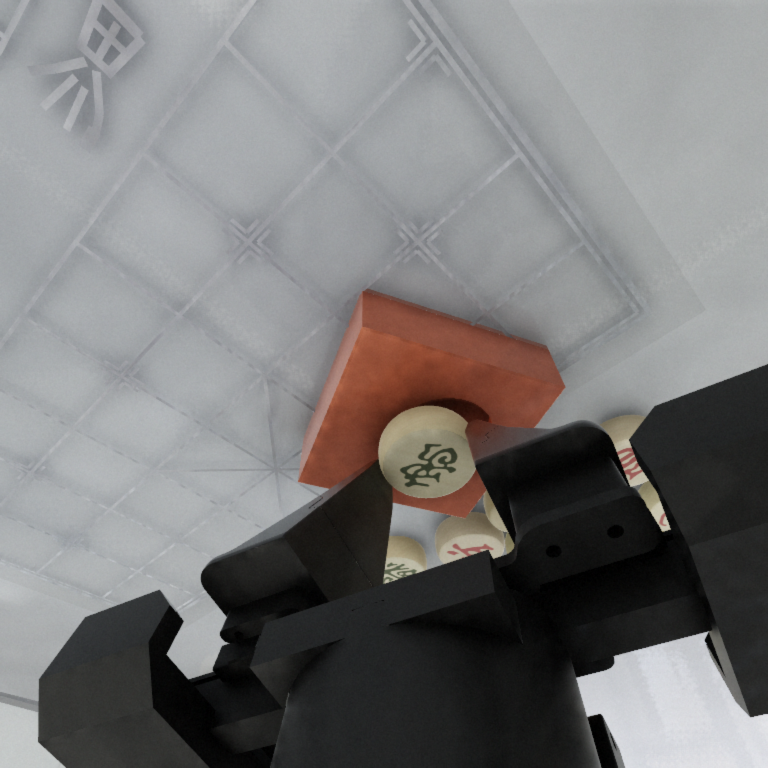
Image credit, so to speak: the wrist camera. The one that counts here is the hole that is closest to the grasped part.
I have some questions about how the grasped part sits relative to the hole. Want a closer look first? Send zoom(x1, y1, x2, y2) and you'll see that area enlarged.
zoom(300, 290, 510, 500)
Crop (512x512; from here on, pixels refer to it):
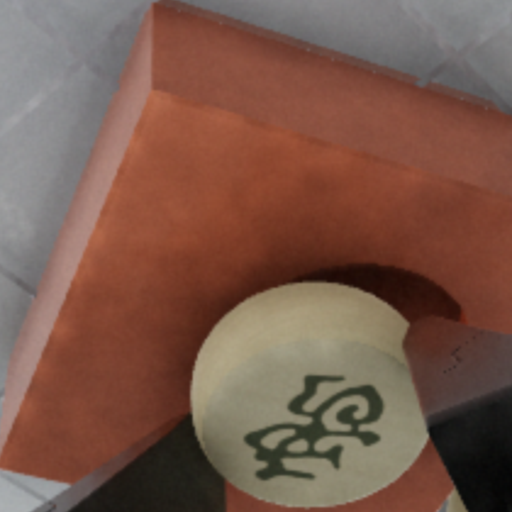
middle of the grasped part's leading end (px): [308, 368]
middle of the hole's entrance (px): [351, 353]
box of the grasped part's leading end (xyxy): [196, 278, 421, 450]
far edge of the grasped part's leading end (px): [320, 449]
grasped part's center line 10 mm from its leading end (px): [314, 412]
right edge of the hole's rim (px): [470, 337]
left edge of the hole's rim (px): [233, 369]
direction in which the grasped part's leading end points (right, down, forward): [-0.02, -0.56, 0.83]
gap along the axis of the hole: 2.0 mm
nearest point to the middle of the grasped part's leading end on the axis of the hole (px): [352, 362]
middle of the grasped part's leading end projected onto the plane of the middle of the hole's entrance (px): [307, 359]
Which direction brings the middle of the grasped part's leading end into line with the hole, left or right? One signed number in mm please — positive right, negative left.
+6.9
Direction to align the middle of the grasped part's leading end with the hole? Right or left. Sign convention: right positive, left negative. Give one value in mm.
+6.9
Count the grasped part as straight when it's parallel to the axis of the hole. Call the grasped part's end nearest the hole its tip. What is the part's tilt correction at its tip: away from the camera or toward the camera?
The tip needs 5° toward the camera.
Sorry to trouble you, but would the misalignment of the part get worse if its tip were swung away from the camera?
Yes
